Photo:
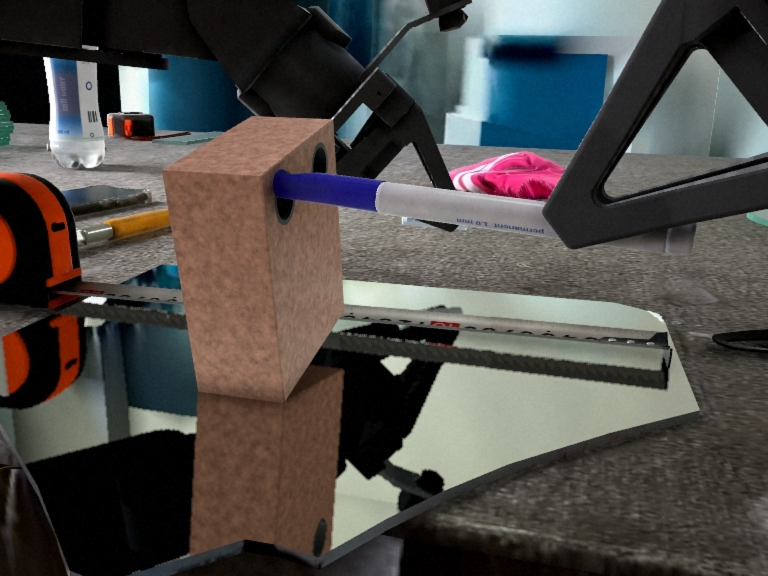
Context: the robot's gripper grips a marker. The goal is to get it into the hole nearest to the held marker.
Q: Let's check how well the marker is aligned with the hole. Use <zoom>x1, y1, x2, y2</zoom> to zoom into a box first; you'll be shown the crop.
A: <zoom>230, 120, 410, 300</zoom>
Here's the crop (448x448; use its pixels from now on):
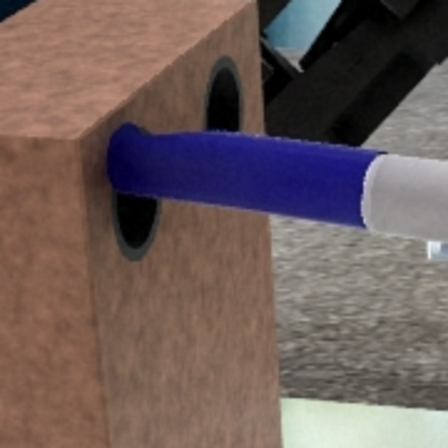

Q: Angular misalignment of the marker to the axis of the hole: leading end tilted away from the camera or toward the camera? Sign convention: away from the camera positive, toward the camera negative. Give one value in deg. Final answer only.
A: 8.4

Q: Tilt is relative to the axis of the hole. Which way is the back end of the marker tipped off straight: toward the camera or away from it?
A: The back end is tipped toward the camera.

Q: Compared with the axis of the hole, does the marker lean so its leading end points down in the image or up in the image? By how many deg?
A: Up, 3.4°

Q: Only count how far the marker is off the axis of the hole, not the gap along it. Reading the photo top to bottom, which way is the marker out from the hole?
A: Toward the top

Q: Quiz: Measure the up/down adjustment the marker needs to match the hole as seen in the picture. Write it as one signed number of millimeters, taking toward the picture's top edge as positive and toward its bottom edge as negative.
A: -5 mm

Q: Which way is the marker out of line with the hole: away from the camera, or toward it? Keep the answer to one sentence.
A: It is out of line toward the camera.

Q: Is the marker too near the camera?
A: Yes
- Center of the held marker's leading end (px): (125, 156)
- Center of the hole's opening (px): (137, 194)
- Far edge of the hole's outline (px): (158, 195)
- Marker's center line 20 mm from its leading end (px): (254, 173)
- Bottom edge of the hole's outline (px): (135, 249)
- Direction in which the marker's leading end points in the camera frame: [-0.91, -0.16, 0.37]
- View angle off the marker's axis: 59.2°
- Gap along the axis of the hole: 1 mm
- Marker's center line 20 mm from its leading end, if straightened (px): (263, 165)
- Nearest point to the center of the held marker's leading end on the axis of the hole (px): (144, 195)
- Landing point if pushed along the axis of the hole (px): (119, 156)
